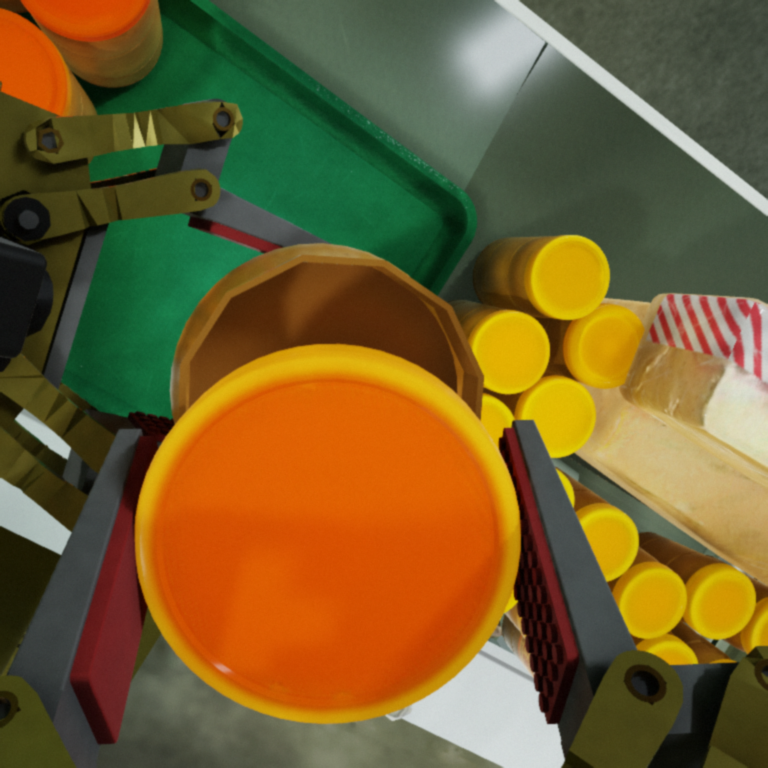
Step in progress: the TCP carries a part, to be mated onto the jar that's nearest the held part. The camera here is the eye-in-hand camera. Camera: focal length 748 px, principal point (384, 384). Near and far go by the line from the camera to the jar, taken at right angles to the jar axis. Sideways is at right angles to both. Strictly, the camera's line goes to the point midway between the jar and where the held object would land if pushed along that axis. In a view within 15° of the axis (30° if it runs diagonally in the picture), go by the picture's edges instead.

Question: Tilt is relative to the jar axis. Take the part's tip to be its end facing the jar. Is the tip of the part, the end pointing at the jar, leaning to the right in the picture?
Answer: Yes
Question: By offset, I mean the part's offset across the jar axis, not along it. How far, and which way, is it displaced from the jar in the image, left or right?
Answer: 12 mm left
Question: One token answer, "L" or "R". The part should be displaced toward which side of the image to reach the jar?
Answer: R
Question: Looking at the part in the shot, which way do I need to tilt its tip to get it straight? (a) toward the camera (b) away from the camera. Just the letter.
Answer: a
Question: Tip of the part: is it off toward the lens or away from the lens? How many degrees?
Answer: Away from the lens, 4.8°
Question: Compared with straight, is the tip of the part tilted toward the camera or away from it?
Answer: The tip is tilted 4.8° away from the camera.
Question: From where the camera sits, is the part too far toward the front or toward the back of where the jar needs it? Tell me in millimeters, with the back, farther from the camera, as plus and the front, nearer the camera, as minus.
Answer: +19 mm
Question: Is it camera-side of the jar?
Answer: No.
